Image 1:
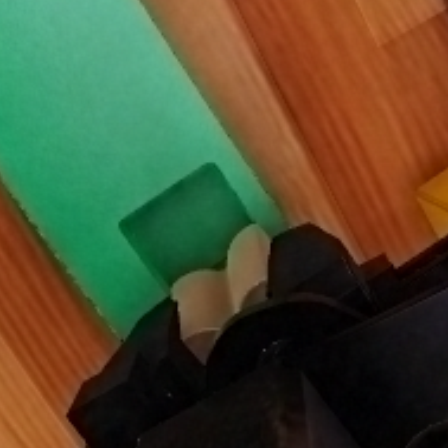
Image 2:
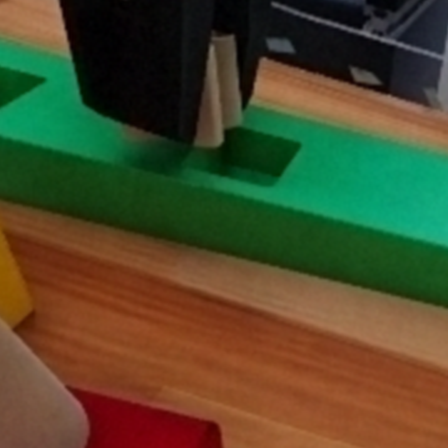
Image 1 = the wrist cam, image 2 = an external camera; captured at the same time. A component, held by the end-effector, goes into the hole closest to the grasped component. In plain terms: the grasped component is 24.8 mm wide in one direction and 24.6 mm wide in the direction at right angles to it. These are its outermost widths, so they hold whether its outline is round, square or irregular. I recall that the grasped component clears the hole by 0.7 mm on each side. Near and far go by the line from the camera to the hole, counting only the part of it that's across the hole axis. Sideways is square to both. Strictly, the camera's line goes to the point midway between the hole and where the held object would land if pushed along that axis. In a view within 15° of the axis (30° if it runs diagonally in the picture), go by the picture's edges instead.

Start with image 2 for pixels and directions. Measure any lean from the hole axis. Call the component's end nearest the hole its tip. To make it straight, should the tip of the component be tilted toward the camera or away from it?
The tip should be tilted 12° away from the camera.
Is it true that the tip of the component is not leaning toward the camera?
No
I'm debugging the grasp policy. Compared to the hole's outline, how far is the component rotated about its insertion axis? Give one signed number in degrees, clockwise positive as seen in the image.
-8°
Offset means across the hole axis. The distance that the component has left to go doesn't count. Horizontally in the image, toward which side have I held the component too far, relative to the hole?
The left.
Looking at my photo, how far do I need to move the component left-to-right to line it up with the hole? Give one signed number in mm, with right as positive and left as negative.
+14.6 mm
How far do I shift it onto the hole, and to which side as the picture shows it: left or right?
14.6 mm to the right
